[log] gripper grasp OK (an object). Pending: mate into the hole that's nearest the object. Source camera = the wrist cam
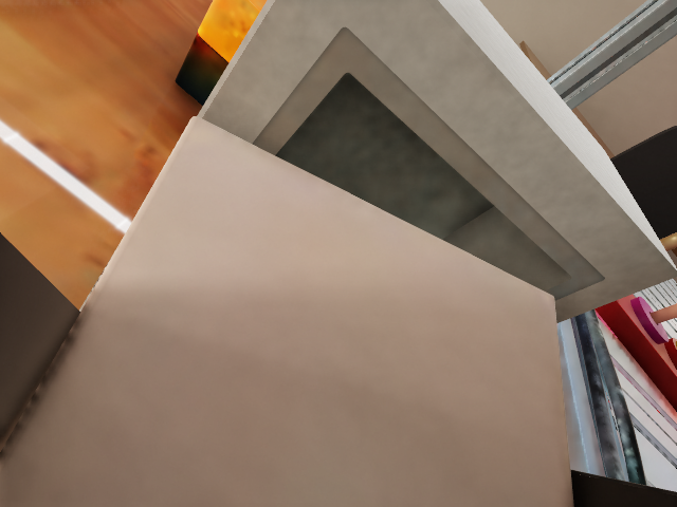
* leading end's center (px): (314, 288)
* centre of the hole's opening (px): (360, 271)
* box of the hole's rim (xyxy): [180, 70, 573, 370]
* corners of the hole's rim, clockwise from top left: (347, 70), (573, 278), (366, 370), (180, 266)
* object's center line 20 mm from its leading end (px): (288, 392)
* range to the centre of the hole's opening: 9.0 cm
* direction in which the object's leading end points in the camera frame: [0.19, -0.84, 0.51]
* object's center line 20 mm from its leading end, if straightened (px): (291, 383)
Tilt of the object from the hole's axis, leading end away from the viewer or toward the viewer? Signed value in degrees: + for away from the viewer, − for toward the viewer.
-13
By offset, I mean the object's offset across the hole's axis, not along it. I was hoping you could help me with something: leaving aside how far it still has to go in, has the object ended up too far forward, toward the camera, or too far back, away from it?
forward
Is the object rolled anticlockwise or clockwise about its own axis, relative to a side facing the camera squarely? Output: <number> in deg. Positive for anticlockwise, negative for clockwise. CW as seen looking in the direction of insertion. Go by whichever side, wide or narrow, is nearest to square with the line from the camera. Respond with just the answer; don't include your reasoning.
-19
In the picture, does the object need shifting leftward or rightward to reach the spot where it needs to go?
It needs shifting rightward.
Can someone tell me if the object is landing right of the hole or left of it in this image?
It's landing left of it.
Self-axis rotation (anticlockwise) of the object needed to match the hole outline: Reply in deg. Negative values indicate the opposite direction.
-10
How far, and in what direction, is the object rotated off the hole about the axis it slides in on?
10 degrees counterclockwise
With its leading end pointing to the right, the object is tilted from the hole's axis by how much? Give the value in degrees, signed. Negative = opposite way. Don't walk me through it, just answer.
2
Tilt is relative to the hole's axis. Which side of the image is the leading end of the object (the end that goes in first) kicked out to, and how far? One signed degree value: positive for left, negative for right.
-2°
